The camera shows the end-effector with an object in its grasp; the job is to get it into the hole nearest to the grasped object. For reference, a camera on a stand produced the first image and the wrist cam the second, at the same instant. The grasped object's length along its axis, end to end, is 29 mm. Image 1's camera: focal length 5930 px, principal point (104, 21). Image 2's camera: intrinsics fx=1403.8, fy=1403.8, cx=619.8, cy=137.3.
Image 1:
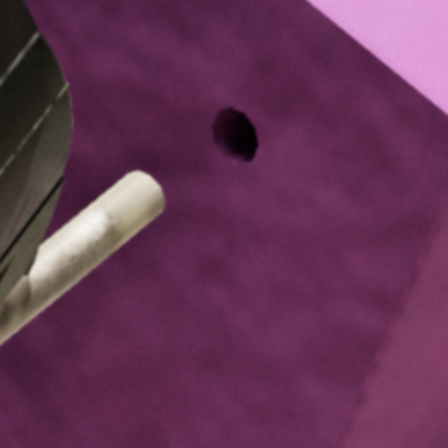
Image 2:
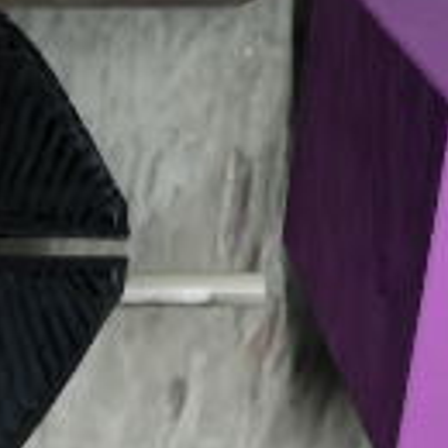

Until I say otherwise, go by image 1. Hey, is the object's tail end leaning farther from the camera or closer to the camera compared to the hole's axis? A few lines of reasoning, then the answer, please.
If it were straight, the object would be seen about 46° from end-on
It's seen about 52° from end-on
Its tail end leans 52 - 46 = 6° farther from the camera, so its leading end points closer to the camera
=> Farther
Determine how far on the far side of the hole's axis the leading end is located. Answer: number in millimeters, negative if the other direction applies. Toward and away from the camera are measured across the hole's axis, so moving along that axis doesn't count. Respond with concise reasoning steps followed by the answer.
Image 1: leading end at (145, 192), hole at (235, 136)
Image 2: leading end at (264, 289), hole at (382, 274)
Let g be the gap along the axis, d the offset away from image 1's camera, and s the offset downward in image 1
s ≈ 1.2 mm
In image 1 it looks 10.2 mm out along the axis: 0.7 g + 0.71 d = 10.2
In image 2 it looks 2.4 mm across the axis (down is positive): -0.84 d + 0.54 s = 2.4
Solving: g = 16.7 mm, d = -2.1 mm
=> -2.1
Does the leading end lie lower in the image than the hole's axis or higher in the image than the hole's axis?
Lower
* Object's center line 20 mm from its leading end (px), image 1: (16, 296)
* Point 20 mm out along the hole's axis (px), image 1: (104, 198)
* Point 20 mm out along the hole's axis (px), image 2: (240, 272)
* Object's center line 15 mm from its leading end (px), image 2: (151, 290)
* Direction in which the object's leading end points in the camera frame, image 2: [0.97, 0.02, 0.24]
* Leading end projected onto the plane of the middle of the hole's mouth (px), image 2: (381, 290)
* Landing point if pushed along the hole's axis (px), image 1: (253, 140)
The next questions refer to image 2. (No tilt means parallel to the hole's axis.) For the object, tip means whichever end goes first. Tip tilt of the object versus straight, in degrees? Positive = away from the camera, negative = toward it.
-11°
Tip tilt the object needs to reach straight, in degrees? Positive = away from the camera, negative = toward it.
+11°
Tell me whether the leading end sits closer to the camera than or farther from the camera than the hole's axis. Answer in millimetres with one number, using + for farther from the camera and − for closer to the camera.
-0.1
